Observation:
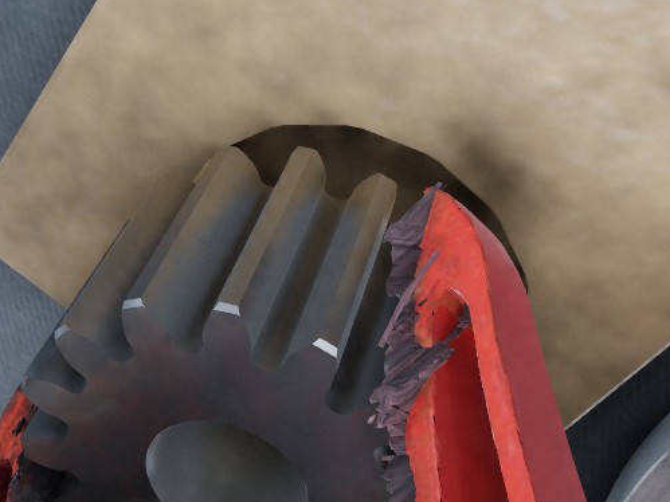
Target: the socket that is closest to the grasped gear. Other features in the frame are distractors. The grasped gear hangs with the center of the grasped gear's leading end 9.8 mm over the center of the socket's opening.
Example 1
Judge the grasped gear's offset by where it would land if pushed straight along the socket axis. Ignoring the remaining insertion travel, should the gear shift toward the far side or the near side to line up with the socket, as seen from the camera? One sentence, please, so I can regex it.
It should shift toward the far side.
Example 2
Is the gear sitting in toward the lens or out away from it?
in
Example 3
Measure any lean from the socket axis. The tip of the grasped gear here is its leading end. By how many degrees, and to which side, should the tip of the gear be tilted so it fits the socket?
3° to the right
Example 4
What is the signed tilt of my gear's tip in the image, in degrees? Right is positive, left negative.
-3°
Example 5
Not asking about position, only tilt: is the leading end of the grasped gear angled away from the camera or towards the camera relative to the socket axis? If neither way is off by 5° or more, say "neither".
neither
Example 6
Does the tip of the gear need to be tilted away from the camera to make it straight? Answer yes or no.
yes
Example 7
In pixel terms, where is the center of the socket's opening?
(341, 287)
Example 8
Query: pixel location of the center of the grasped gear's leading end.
(300, 305)
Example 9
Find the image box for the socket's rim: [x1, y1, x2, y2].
[170, 124, 526, 433]
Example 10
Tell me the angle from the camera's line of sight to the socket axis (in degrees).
39
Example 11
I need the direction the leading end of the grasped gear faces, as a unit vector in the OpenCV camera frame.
[0.28, -0.46, 0.84]
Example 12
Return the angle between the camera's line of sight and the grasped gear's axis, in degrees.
43
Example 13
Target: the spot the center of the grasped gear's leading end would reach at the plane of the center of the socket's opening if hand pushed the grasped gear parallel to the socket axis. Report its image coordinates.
(325, 255)
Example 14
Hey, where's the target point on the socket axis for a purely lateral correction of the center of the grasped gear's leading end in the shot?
(317, 339)
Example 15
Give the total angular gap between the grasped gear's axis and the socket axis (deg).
4
